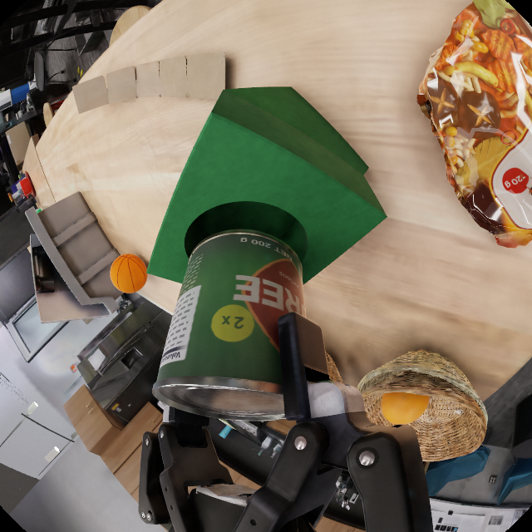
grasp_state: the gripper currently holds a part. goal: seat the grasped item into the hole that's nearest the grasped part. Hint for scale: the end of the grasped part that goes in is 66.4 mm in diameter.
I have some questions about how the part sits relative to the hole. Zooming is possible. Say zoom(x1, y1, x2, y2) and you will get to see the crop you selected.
zoom(70, 140, 390, 460)
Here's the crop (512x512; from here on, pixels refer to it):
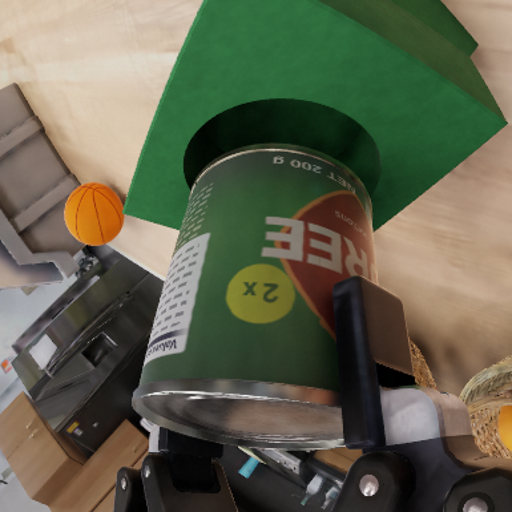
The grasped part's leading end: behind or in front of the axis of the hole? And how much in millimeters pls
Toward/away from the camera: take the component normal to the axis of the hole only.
Behind, 12.2 mm
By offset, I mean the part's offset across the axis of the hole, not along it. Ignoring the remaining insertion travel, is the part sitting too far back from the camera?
Yes.
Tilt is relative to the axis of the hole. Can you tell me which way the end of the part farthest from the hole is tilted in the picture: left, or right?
Left
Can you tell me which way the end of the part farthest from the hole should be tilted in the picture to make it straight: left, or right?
Right
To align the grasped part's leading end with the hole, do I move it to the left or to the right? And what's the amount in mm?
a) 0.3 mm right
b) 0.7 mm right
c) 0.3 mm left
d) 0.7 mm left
b
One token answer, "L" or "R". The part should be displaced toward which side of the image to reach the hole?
R
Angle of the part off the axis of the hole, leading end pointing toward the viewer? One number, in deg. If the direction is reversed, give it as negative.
-7
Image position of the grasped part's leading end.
[279, 216]
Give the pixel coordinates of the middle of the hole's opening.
[282, 177]
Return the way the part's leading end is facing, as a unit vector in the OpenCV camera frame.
[0.02, -0.71, 0.70]
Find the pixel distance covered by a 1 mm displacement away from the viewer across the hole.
1.9
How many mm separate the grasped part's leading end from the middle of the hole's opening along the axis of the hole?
7.8 mm
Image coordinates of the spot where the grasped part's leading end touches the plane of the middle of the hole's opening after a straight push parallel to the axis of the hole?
[280, 198]
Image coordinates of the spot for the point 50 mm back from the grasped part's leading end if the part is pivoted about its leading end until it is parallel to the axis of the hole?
[280, 352]
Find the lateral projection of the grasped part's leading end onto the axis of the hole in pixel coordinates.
[282, 195]
